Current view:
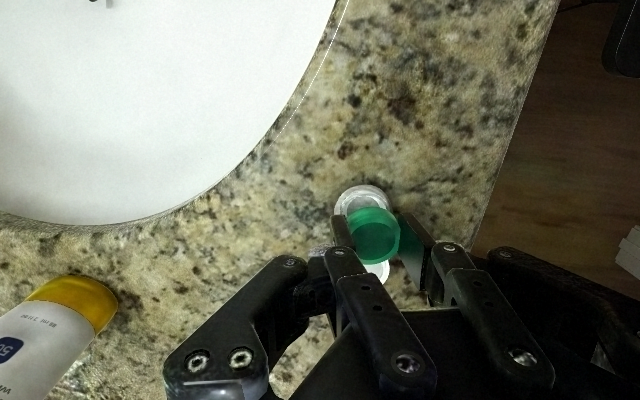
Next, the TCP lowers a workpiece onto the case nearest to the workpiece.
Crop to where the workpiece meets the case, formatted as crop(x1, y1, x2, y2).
crop(300, 170, 410, 280)
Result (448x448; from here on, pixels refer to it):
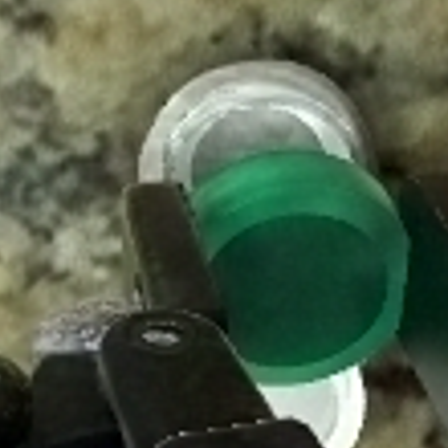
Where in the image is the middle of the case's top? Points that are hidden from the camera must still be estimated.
[263, 191]
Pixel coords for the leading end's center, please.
[280, 250]
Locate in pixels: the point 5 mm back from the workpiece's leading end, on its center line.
[287, 273]
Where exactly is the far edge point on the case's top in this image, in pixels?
[282, 278]
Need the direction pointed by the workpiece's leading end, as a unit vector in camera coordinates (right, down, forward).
[-0.06, -0.50, 0.86]
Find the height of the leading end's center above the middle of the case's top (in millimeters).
7.5 mm
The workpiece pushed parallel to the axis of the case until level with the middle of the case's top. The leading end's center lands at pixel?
[274, 223]
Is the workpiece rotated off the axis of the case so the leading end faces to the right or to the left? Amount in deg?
left, 3°
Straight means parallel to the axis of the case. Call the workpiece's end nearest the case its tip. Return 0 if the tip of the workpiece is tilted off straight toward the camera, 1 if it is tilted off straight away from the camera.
0
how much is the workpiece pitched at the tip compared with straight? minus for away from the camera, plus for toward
+8°
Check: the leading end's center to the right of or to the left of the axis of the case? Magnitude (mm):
right, 0.5 mm
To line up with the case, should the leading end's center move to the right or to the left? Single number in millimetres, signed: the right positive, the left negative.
-0.5
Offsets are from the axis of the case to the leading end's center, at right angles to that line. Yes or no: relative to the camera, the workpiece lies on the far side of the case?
Yes
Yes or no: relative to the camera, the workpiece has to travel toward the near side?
Yes
